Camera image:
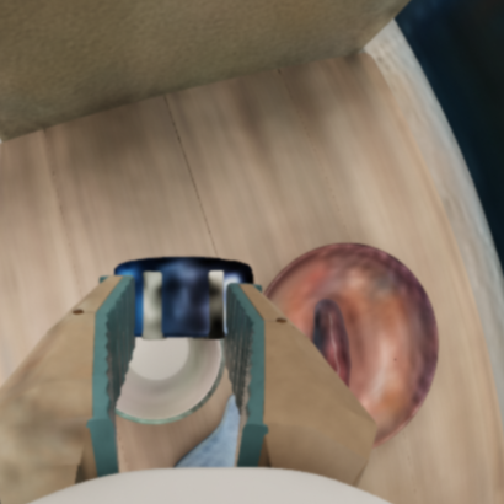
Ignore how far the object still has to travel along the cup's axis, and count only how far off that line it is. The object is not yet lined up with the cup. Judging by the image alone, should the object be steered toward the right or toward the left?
Toward the left

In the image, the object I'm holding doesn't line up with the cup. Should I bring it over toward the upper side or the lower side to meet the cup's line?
lower

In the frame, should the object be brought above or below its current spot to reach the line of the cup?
Below

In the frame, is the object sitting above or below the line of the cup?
Above
